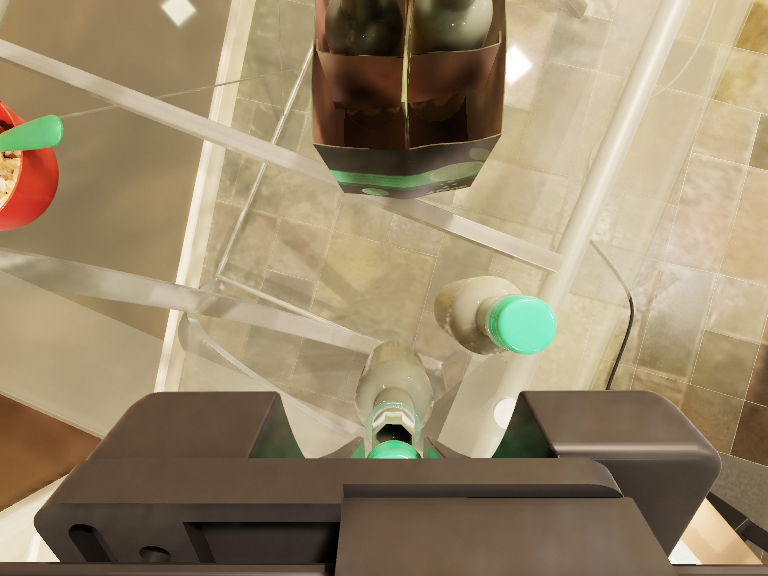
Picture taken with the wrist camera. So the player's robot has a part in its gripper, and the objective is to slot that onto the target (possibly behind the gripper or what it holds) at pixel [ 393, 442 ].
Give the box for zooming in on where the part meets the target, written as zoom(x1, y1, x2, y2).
zoom(310, 360, 470, 520)
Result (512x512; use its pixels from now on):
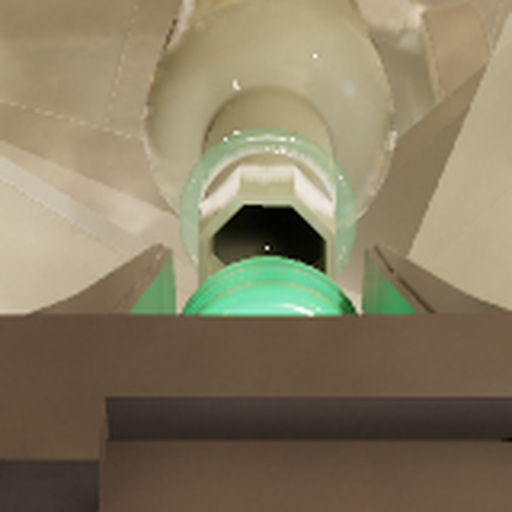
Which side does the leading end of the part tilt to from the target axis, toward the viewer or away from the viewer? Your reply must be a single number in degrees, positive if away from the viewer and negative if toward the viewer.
10
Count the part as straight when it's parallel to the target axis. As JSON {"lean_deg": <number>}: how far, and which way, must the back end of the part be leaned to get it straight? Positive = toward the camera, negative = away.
{"lean_deg": -10}
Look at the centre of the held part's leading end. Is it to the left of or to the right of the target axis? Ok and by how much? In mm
0.5 mm right
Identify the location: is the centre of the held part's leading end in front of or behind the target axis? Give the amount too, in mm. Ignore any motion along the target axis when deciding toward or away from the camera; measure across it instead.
8.2 mm behind
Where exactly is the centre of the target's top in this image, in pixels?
(266, 264)
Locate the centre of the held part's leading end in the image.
(269, 363)
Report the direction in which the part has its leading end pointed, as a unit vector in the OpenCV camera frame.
[0.01, 0.18, 0.98]
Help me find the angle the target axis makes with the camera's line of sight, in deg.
22
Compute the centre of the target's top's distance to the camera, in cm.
17.7 cm
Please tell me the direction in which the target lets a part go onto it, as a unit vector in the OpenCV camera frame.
[0.03, 0.01, 1.00]
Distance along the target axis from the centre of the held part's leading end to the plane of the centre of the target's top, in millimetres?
10.9 mm
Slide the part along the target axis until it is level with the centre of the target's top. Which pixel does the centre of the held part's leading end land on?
(269, 324)
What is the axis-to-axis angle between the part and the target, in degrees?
10
